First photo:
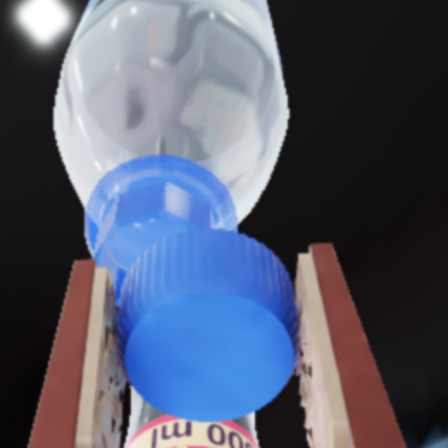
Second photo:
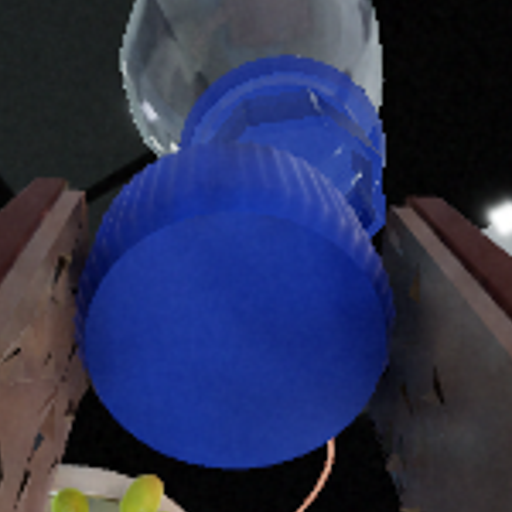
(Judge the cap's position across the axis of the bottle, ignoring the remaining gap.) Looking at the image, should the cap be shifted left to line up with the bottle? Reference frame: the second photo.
No
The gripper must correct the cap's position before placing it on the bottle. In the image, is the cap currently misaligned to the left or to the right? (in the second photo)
To the left
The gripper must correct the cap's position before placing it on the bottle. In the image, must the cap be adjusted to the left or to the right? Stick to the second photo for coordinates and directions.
To the right
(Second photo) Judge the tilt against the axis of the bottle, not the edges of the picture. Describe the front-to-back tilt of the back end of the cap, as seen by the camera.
Leaning toward the camera
